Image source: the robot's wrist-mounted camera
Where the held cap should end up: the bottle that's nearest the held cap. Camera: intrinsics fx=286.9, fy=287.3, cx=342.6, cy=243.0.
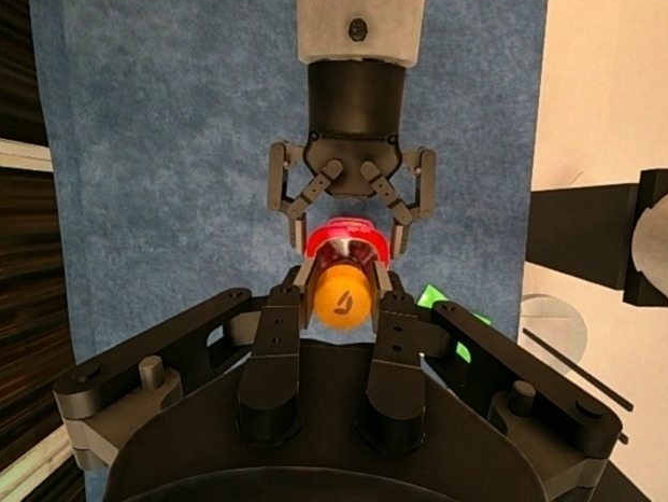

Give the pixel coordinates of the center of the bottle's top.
(344, 284)
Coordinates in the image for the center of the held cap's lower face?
(343, 289)
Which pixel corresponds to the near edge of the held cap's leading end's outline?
(346, 264)
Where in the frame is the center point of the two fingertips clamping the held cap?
(343, 280)
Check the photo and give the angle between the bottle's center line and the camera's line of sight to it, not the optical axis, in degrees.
15.6 degrees
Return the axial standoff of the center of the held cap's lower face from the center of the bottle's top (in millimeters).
4.2 mm
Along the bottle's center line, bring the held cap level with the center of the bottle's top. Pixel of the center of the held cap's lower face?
(343, 287)
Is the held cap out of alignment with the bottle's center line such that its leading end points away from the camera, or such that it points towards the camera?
towards
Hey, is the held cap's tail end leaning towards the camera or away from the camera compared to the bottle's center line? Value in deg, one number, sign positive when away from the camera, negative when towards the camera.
8.3
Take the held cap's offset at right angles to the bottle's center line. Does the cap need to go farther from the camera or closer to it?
Closer to the camera, by 2.0 mm.
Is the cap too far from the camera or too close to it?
Too far from the camera, by 2.0 mm.
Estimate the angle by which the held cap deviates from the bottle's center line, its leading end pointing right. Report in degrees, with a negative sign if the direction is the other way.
-1.6
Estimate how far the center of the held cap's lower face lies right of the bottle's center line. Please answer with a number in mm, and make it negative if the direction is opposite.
-0.3
